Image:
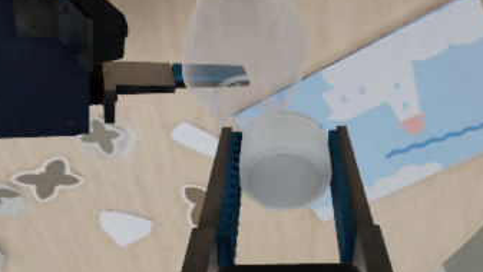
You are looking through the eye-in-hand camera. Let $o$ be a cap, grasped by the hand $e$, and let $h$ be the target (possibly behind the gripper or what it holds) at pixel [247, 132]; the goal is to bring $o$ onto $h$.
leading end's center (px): (284, 141)
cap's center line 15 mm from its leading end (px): (284, 168)
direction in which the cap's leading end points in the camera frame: [-0.01, -0.56, 0.83]
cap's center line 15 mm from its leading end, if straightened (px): (288, 169)
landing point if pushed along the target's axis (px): (281, 121)
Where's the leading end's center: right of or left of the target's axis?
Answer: right
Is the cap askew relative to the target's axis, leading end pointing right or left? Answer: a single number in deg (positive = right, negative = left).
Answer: 5
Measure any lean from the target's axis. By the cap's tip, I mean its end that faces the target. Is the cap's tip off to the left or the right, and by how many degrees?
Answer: The right, 5°
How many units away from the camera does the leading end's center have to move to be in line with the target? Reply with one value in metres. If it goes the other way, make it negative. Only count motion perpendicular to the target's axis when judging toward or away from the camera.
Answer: 0.004
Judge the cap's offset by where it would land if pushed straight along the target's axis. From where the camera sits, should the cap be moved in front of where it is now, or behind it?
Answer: behind
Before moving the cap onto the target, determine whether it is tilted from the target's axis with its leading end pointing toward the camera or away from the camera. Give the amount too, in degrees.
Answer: away, 2 degrees
